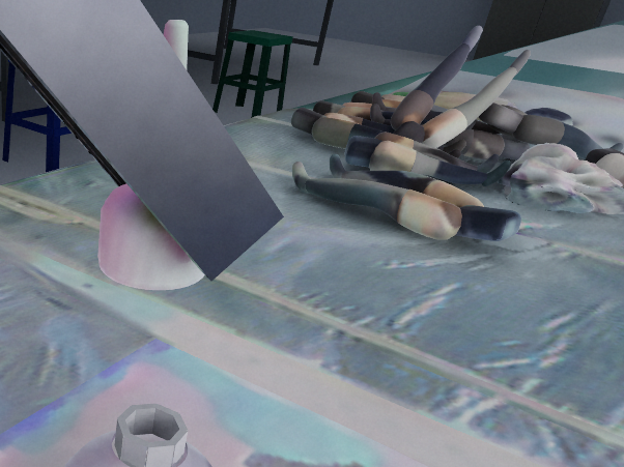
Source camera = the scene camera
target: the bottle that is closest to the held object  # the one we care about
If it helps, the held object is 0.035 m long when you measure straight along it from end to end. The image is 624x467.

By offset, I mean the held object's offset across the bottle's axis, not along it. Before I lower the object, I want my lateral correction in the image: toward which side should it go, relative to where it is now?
The right.
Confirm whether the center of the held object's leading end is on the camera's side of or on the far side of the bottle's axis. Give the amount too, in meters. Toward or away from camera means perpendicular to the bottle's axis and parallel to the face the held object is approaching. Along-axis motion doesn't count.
camera's side, 0.0010 m
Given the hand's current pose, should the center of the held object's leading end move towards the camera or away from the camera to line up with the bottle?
away
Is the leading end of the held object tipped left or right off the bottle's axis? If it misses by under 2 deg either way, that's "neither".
neither
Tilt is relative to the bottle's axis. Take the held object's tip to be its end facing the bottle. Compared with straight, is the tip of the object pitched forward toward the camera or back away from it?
The tip is pitched back away from the camera.
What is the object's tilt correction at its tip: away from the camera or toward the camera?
The tip needs 6° toward the camera.
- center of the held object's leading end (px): [152, 267]
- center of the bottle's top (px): [152, 424]
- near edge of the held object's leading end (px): [147, 297]
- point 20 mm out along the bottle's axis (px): [165, 329]
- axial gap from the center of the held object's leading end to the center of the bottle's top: 0.0311 m
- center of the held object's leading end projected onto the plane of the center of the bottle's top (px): [133, 425]
